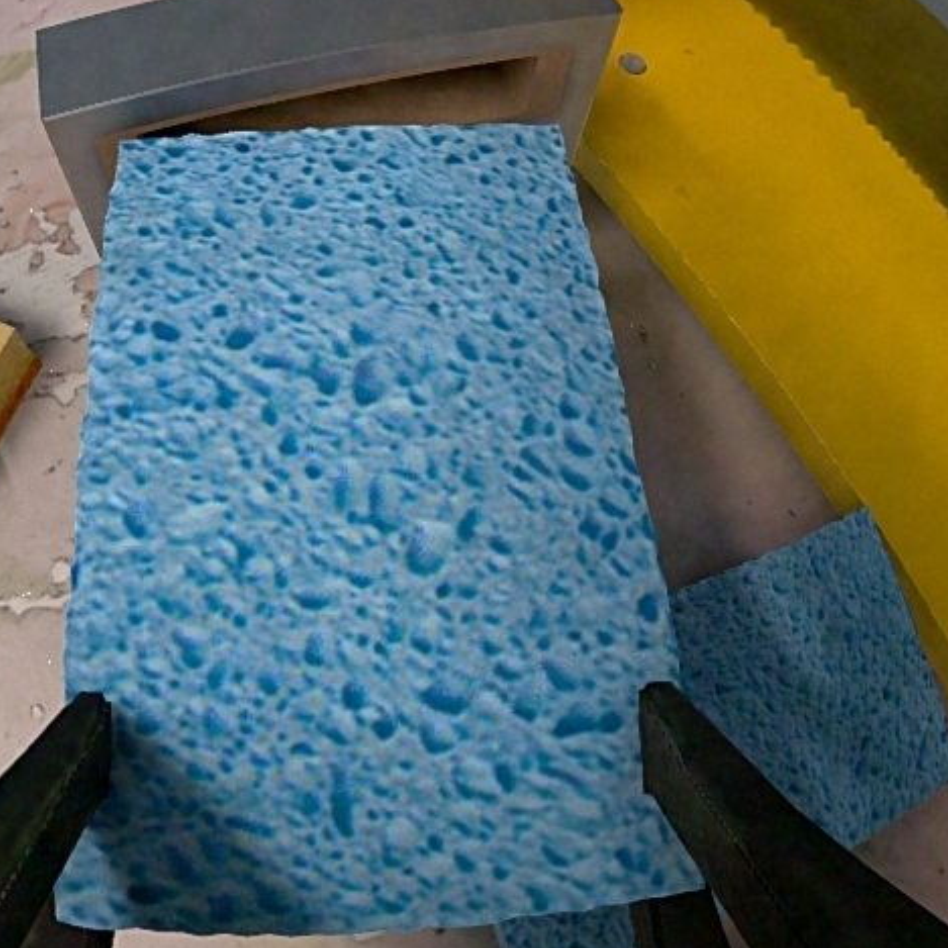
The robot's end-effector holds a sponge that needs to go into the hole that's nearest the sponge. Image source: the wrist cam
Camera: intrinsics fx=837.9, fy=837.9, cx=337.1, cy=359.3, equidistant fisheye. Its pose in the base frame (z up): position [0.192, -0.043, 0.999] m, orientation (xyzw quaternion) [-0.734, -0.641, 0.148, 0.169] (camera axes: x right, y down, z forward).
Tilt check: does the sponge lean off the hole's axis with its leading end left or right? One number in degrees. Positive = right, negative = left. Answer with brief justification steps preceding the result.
Leading end at (340, 156)
50 mm back along its center line: (355, 411)
If it were straight, that would be at (430, 410)
The difference has a component of 68.9 px left
At about 6.86 px/mm, that's 68.9 / 6.86 = 10.0 mm
Its tail end leans asin(10.0 / 50) = 12° that way, so its leading end points right
Answer: 12

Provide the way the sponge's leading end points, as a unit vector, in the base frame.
[-0.99, 0.09, -0.07]

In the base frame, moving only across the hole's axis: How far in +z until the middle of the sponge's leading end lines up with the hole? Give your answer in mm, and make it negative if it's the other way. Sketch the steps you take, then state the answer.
Move right ≈ 3.5 mm, along [-0.13, 0.96, 0.24]
Move away from the camera ≈ 4.6 mm, along [-0.03, 0.23, -0.97]
z: 3.5 × 0.24 + 4.6 × -0.97 = -3.6 mm
Answer: -3.6

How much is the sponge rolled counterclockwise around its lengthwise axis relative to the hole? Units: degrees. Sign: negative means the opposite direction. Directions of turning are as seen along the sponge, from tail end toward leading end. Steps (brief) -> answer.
Across its leading end, its midline runs from (127, 170) to (551, 150)
Matched to the hole, that would run from (127, 168) to (550, 152)
So it's rolled about 1° counterclockwise
Answer: 1

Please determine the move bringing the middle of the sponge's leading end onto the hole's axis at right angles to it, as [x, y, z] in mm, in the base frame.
[-0.6, 4.5, -3.6]

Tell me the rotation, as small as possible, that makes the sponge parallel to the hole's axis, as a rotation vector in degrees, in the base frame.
[-1, 4, 13]

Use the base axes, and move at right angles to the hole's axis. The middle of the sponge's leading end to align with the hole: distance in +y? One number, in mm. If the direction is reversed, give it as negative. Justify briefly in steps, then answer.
Move right ≈ 3.5 mm, along [-0.13, 0.96, 0.24]
Move away from the camera ≈ 4.6 mm, along [-0.03, 0.23, -0.97]
y: 3.5 × 0.96 + 4.6 × 0.23 = 4.4 mm
Answer: 4.4

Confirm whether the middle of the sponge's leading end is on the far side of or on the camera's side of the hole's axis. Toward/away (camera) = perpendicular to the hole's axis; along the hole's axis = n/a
Camera's side

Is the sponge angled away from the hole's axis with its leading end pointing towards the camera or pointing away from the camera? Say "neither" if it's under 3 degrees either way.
Away

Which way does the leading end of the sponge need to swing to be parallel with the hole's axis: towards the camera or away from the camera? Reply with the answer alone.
Towards

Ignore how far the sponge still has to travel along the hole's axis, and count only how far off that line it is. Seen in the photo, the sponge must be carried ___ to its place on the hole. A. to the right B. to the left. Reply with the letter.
A

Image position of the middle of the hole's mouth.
(346, 118)

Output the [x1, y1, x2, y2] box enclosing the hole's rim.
[135, 54, 540, 190]

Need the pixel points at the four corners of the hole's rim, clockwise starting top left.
(135, 133), (540, 54), (525, 113), (152, 190)

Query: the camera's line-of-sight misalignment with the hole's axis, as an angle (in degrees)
50 degrees

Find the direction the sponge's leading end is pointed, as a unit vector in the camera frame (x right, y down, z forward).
[-0.04, -0.87, 0.50]

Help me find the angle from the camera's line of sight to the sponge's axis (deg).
46 degrees

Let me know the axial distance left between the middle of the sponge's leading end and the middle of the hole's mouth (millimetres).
11.7 mm

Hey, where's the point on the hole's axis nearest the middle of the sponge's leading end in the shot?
(364, 164)

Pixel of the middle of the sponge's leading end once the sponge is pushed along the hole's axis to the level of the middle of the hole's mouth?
(323, 109)
